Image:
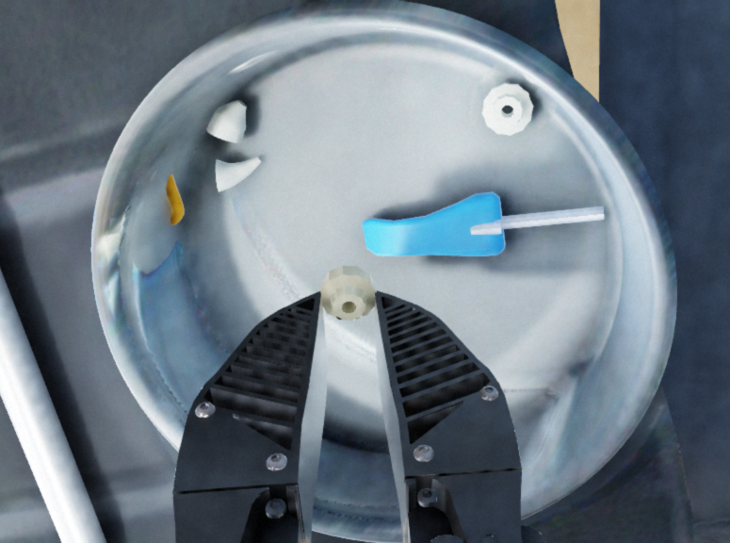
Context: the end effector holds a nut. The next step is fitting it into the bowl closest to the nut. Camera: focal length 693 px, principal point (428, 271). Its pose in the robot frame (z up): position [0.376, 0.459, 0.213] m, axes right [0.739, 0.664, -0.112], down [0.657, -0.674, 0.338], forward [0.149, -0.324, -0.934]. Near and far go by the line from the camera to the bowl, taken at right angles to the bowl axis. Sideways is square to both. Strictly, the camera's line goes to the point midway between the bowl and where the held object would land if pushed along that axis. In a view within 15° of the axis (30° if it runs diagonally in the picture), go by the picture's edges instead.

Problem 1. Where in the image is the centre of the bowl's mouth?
(370, 307)
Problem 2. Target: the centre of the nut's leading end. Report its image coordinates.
(348, 286)
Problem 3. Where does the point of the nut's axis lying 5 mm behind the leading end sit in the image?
(348, 297)
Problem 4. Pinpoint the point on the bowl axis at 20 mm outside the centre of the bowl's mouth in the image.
(354, 339)
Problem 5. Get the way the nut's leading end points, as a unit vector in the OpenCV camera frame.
[-0.11, -0.56, 0.82]
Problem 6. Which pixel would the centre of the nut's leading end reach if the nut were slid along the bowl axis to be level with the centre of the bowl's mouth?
(352, 279)
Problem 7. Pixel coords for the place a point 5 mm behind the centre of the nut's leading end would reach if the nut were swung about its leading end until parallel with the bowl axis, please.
(343, 293)
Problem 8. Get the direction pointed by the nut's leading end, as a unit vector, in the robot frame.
[-0.33, 0.04, -0.94]
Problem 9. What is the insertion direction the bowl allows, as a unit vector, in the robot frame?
[0.00, 0.00, -1.00]
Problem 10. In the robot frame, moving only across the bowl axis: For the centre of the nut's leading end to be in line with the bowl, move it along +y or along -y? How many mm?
2.8 mm -y
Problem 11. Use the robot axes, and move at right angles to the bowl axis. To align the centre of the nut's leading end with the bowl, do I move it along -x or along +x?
+x
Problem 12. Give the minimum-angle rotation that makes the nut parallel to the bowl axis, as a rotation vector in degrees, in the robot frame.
[-2, -19, 0]
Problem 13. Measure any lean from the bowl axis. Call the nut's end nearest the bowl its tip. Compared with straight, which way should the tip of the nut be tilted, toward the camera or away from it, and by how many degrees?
Away from the camera, 7°
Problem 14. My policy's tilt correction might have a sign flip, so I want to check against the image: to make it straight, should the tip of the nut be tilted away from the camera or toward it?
The tip should be tilted away from the camera.
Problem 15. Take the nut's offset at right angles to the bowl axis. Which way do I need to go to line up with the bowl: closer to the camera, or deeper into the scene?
Deeper into the scene.
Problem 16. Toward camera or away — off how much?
4.7 mm toward the camera.
